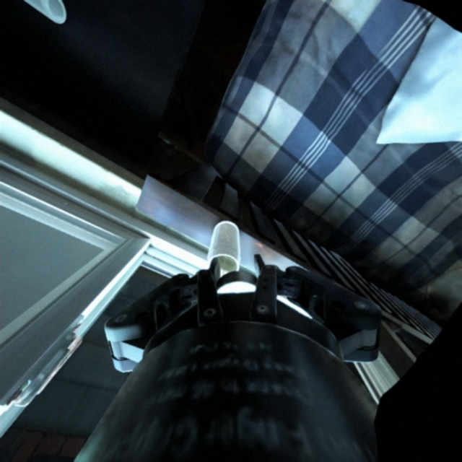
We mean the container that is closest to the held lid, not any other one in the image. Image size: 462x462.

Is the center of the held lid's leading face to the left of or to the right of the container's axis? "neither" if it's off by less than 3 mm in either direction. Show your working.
Leading end at (238, 288), container at (223, 266)
Gap along the axis ≈ 34.9 mm
Pushed straight on, it lands at (237, 263)
Its miss has a component of 14.0 px to the right
Scale that way ≈ 0.84 px/mm
Offset = 14.0 / 0.84 = 16.7 mm
So: right
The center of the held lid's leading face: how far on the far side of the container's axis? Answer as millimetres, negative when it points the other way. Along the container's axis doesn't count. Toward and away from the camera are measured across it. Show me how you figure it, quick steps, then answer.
Leading end at (238, 288), container at (223, 266)
Gap along the axis ≈ 34.9 mm
Pushed straight on, it lands at (237, 263)
Its miss has a component of 3.3 px nearer to the camera
Scale that way ≈ 0.64 px/mm
Offset = 3.3 / 0.64 = 5.2 mm
So: -5.2
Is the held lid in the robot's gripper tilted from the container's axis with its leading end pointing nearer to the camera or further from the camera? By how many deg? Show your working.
Leading end at (238, 288)
10 mm back along its center line: (238, 296)
If it were straight, that would be at (238, 296)
The difference has a component of 0.4 px nearer to the camera
At about 0.72 px/mm, that's 0.4 / 0.72 = 0.6 mm
Its tail end leans asin(0.6 / 10) = 3° that way, so its leading end points further from the camera
So: 3° further
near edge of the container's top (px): (223, 253)
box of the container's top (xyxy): [207, 254, 238, 277]
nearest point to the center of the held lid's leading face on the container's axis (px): (221, 291)
